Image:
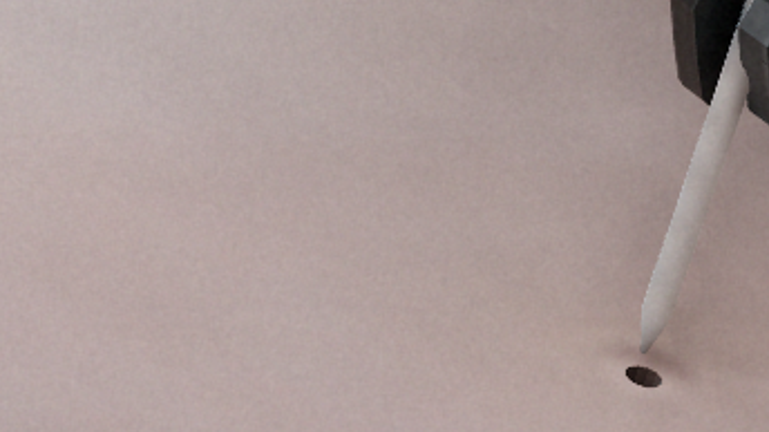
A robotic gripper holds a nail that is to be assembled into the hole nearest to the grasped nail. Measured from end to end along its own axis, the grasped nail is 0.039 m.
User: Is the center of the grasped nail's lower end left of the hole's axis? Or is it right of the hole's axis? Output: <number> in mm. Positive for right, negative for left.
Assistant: -0.5
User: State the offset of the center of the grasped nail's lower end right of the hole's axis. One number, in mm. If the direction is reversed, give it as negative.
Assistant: -0.5
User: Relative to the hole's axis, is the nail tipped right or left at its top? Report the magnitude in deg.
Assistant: 0°
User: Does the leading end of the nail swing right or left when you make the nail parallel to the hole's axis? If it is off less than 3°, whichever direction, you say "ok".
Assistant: ok
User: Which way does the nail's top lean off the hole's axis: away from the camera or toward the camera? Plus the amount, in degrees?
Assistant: Toward, 1°
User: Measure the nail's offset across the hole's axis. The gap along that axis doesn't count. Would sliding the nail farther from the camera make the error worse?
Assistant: Yes
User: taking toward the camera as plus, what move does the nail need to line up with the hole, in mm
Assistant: +2.2 mm
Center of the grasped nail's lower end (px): [643, 352]
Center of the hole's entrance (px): [643, 376]
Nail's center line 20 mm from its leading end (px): [733, 87]
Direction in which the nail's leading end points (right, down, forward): [-0.29, 0.85, 0.45]
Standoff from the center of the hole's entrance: 0.5 mm
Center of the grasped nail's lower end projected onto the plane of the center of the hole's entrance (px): [641, 358]
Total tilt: 1°
